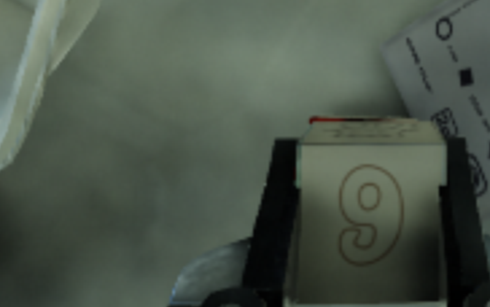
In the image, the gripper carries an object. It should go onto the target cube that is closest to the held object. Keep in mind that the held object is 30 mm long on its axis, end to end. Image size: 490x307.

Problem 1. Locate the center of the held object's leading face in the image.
[372, 185]
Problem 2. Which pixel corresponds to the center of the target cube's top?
[362, 180]
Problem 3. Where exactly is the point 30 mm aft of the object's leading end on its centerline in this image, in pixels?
[371, 222]
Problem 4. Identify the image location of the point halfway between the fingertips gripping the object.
[372, 169]
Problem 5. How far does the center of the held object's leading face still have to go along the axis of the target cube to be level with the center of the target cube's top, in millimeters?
Unclear when looking along the axis: roughly 0 to 19 mm. A look from the side would settle it.
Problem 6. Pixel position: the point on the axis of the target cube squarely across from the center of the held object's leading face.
[360, 183]
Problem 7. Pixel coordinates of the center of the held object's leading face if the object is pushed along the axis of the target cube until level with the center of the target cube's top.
[373, 181]
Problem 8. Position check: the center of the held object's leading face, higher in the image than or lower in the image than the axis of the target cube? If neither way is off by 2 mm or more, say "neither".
neither
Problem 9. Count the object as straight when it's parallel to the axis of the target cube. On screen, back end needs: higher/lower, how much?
Higher, 6°
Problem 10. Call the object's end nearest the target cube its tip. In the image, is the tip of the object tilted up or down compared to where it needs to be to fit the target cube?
up
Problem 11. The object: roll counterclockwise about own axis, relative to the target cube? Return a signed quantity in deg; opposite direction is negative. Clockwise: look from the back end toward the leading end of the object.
2
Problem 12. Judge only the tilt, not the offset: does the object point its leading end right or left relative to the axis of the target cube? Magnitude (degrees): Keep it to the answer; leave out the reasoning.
left, 1°
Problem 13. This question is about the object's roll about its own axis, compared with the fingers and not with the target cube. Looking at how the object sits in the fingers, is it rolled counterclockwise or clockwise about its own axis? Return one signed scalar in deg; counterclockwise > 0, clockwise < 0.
0
